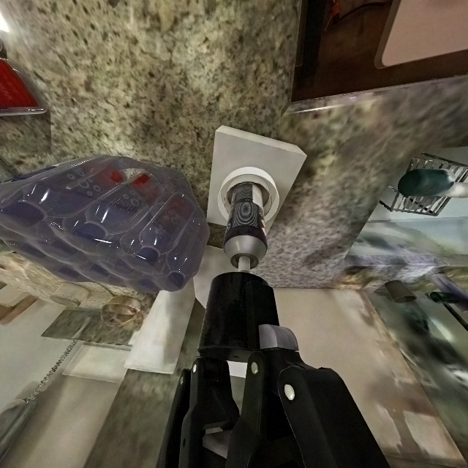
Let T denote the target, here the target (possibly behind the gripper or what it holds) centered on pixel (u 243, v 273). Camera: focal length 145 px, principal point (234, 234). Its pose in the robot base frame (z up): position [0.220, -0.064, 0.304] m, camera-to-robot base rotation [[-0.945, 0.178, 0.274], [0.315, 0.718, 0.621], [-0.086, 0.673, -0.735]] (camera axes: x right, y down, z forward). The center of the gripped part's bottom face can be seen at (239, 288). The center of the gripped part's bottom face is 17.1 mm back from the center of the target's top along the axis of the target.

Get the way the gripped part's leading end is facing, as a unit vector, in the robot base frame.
[0.00, 0.00, -1.00]

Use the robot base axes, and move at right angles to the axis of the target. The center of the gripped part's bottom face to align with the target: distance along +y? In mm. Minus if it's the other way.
3.5
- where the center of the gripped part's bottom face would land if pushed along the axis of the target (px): (240, 271)

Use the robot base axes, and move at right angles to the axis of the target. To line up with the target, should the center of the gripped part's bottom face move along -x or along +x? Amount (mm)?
-x, 2.3 mm
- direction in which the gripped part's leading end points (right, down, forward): [0.09, -0.67, 0.74]

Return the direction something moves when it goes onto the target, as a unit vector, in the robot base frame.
[0.00, 0.00, -1.00]
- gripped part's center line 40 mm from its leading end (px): (236, 342)
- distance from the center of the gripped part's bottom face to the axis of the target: 4.2 mm
